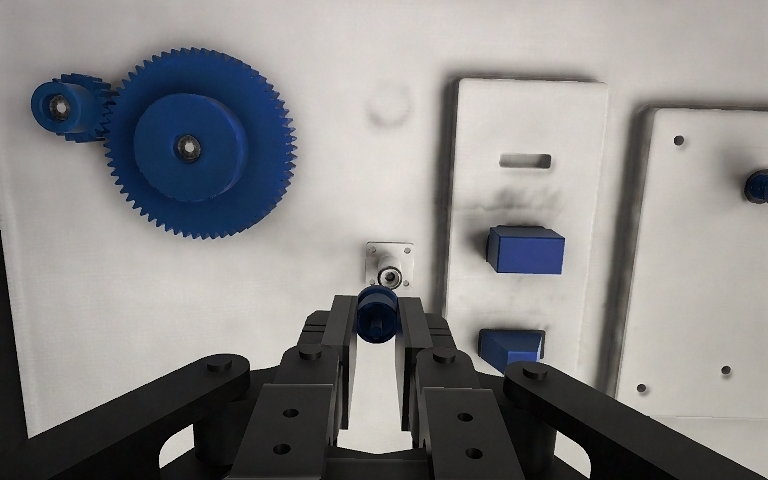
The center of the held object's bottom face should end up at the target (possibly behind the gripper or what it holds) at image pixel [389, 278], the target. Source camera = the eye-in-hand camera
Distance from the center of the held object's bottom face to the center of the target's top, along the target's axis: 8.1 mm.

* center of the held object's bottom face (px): (377, 305)
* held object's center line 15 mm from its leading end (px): (376, 323)
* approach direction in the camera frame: [0.00, -0.22, 0.98]
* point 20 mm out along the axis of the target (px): (390, 298)
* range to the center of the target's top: 17.5 cm
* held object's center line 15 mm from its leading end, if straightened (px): (376, 323)
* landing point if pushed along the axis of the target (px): (377, 297)
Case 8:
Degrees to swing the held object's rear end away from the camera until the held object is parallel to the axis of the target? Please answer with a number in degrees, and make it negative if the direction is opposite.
-0.7
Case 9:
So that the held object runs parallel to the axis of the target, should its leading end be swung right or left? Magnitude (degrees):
0.1° left
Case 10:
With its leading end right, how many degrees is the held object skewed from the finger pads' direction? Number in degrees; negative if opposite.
+0.8
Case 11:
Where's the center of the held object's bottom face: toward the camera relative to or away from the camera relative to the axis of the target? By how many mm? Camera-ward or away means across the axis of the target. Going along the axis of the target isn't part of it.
7 mm away
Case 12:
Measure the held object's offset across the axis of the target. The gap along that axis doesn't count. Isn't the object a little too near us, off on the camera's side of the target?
No
